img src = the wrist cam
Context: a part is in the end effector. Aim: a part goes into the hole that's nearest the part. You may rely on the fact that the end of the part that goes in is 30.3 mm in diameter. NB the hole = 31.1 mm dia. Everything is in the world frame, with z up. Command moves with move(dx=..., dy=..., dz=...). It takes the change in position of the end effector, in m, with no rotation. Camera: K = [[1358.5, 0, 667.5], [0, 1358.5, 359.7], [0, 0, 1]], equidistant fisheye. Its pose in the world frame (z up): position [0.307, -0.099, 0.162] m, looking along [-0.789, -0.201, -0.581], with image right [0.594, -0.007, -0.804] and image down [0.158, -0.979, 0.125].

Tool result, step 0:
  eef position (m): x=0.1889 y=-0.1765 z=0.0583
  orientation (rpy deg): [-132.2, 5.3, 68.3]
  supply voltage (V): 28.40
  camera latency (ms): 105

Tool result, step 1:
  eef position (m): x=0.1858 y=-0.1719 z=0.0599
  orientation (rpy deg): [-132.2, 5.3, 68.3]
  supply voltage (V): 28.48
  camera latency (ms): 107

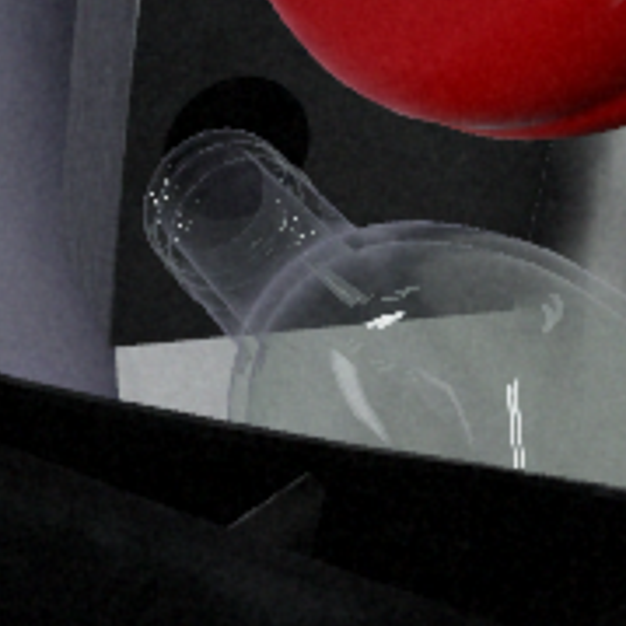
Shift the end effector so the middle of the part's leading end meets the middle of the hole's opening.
move(dx=-0.0083, dy=0.0084, dz=-0.0086)

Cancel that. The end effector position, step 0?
x=0.1889 y=-0.1765 z=0.0583

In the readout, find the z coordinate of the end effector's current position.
0.0599

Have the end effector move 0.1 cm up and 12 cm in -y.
move(dx=0.0000, dy=-0.1200, dz=0.0010)
